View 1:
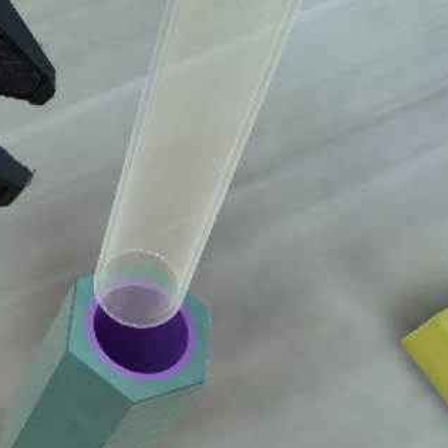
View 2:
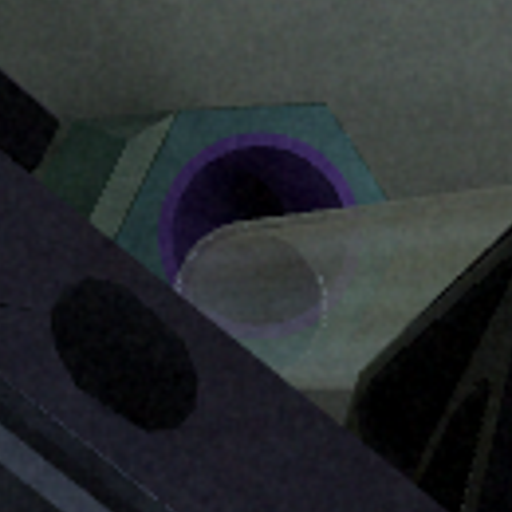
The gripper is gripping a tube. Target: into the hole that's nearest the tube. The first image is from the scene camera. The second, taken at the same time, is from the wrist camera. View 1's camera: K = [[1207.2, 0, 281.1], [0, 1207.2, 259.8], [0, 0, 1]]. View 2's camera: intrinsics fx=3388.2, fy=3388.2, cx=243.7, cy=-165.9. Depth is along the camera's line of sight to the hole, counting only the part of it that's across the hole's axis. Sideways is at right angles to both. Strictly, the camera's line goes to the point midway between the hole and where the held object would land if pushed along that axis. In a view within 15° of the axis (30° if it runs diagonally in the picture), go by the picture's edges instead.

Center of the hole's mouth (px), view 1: [141, 329]
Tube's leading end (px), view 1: [138, 287]
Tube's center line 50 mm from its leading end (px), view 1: [194, 118]
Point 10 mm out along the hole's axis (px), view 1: [160, 299]
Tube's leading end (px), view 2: [251, 304]
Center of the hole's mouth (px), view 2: [260, 235]
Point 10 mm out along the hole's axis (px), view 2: [273, 232]
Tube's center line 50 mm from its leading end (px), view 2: [438, 291]
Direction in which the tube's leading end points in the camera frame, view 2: [-0.28, 0.15, 0.95]
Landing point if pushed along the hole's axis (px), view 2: [247, 304]
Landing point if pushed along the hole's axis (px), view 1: [134, 295]

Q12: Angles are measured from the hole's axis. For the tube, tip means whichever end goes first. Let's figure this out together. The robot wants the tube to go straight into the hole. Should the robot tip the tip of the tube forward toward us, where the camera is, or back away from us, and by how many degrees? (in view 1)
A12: Forward toward us, 8 degrees.

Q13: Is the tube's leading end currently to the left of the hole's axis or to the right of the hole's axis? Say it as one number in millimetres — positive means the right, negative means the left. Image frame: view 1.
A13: -4.0

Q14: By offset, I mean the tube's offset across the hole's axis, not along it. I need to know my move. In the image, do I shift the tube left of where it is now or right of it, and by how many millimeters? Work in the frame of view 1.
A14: Right of it, 4.0 mm

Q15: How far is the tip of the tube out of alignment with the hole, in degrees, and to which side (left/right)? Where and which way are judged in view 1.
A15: 6 degrees, right

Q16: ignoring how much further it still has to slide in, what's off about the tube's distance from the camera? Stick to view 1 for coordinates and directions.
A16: it's too far
